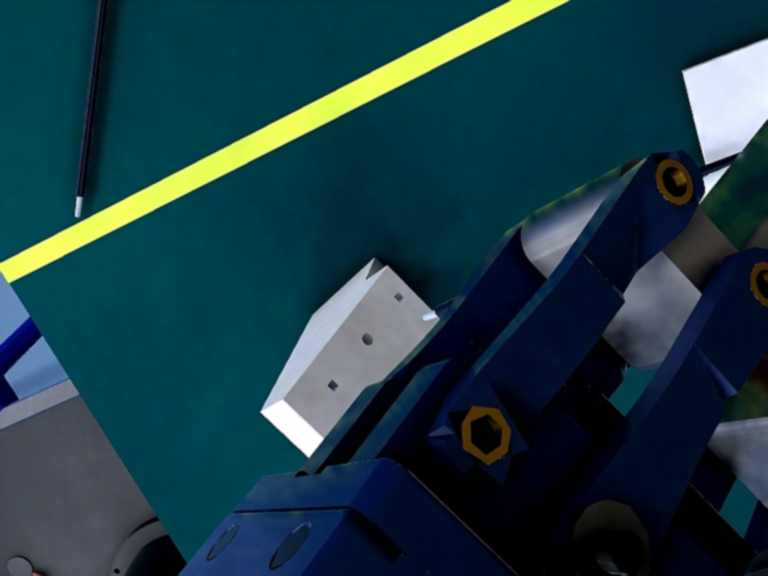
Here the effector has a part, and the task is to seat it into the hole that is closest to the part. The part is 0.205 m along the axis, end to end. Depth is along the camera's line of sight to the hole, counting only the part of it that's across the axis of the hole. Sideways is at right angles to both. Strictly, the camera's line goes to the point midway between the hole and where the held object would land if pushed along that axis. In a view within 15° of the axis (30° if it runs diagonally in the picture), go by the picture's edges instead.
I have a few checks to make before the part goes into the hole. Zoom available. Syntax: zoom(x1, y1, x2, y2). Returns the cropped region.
zoom(330, 290, 460, 420)
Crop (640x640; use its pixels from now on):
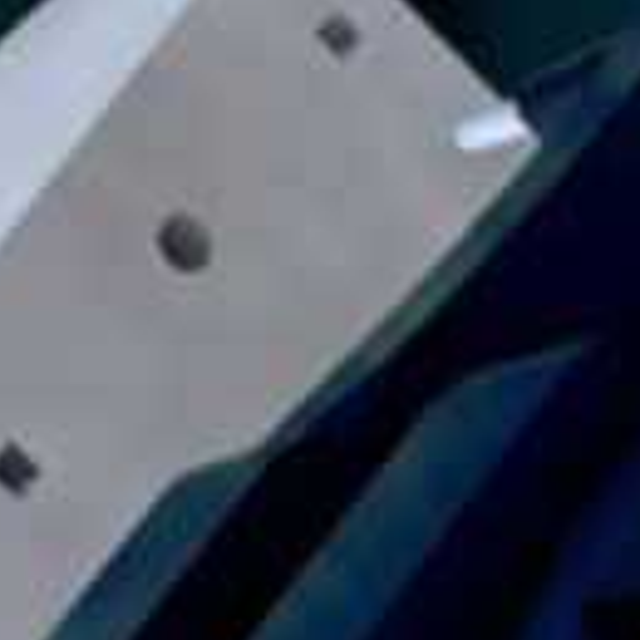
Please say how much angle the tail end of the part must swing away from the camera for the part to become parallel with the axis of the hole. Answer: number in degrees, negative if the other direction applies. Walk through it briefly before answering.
If it were straight, the part would be seen about 41° from end-on
It's seen about 31° from end-on
Its tail end leans 41 - 31 = 10° nearer to the camera, so its leading end points further from the camera
Answer: 10
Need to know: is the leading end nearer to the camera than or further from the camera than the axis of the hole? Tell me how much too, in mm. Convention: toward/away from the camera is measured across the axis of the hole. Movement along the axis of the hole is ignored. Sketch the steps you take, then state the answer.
Leading end at [471, 135], hole at [184, 243]
Gap along the axis ≈ 42.0 mm
Pushed straight in, it lands at [156, 316]
Its miss has a component of 61.5 px nearer to the camera
Scale that way ≈ 10.45 px/mm
Offset = 61.5 / 10.45 = 5.9 mm
Answer: nearer, 5.9 mm
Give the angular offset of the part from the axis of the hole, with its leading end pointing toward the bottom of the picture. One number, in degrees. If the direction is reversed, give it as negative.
-3
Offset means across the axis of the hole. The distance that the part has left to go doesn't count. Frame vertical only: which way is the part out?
Toward the bottom
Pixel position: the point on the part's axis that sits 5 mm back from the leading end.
[506, 120]
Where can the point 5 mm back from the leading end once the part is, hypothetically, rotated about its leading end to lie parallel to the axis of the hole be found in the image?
[513, 111]
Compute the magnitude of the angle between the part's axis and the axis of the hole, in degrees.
11°
